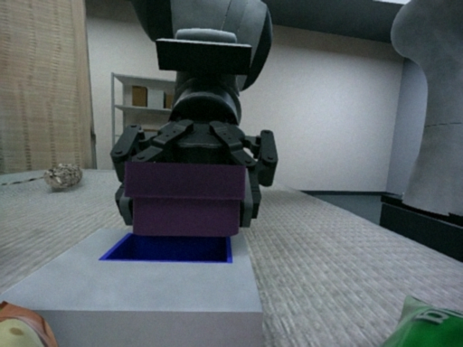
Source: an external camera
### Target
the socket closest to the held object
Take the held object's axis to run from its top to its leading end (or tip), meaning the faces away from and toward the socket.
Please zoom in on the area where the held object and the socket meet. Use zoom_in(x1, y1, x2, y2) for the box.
zoom_in(40, 67, 320, 347)
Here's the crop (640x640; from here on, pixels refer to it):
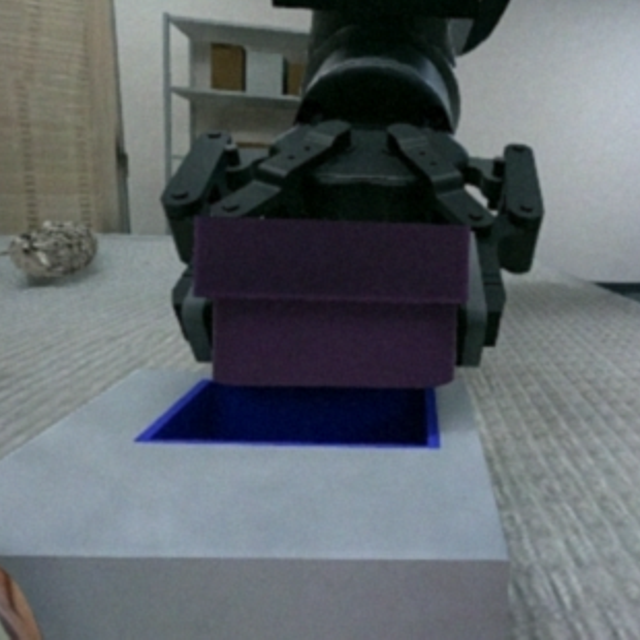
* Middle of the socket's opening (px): (306, 409)
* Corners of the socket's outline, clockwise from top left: (147, 439), (210, 381), (425, 387), (428, 445)
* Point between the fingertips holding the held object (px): (339, 339)
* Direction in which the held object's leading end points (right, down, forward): [-0.03, 1.00, 0.02]
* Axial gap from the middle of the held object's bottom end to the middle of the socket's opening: 11.5 mm
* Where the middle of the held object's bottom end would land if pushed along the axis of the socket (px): (338, 411)
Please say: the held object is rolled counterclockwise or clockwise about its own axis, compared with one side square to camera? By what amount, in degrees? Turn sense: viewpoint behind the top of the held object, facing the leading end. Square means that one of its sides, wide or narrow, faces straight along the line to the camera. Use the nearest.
Clockwise, 7.5°
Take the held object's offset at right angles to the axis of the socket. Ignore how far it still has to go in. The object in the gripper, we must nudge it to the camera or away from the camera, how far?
Away from the camera, 2.0 mm.
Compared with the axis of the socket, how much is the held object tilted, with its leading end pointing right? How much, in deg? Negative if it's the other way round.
-0.4
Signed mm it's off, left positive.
-8.3 mm
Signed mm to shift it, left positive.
8.3 mm
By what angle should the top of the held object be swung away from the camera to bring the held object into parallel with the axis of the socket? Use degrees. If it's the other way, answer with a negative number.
-5.6
